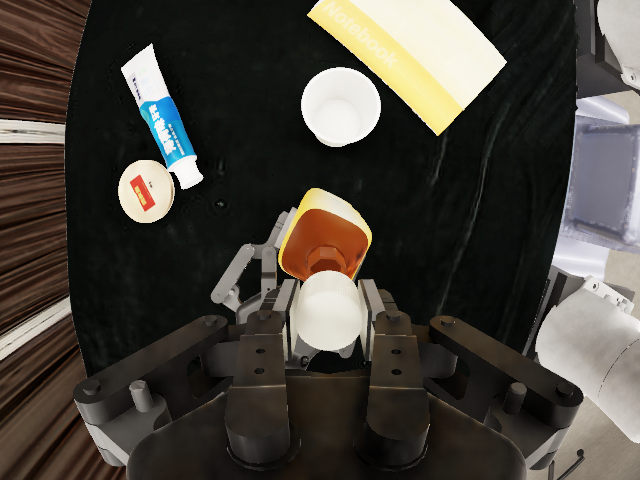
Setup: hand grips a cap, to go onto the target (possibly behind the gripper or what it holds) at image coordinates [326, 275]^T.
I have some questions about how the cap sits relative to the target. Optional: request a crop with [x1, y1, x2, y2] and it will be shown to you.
[260, 230, 390, 360]
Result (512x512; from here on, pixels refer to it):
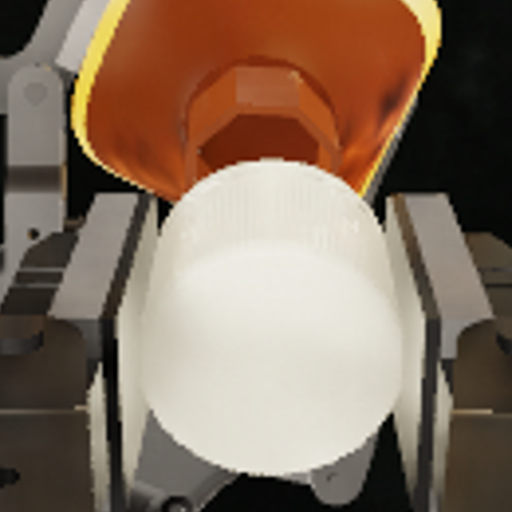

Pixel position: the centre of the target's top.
(261, 179)

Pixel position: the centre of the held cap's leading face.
(271, 270)

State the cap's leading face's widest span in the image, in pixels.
234 px

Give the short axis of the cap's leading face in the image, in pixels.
212 px

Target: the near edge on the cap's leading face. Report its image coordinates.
(264, 159)

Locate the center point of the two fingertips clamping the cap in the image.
(271, 292)

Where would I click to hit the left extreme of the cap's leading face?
(154, 275)

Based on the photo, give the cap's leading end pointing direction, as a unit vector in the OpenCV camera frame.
[0.02, -0.24, 0.97]

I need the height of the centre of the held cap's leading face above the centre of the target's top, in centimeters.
2.5 cm

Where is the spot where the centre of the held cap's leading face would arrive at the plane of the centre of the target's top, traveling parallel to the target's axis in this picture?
(266, 200)

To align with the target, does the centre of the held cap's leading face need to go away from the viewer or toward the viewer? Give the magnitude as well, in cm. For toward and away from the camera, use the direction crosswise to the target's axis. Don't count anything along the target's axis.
toward, 0.3 cm

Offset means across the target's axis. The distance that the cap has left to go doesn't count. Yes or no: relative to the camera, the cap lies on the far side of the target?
Yes

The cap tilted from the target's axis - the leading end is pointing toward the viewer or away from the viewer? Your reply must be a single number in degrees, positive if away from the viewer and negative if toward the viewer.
-1
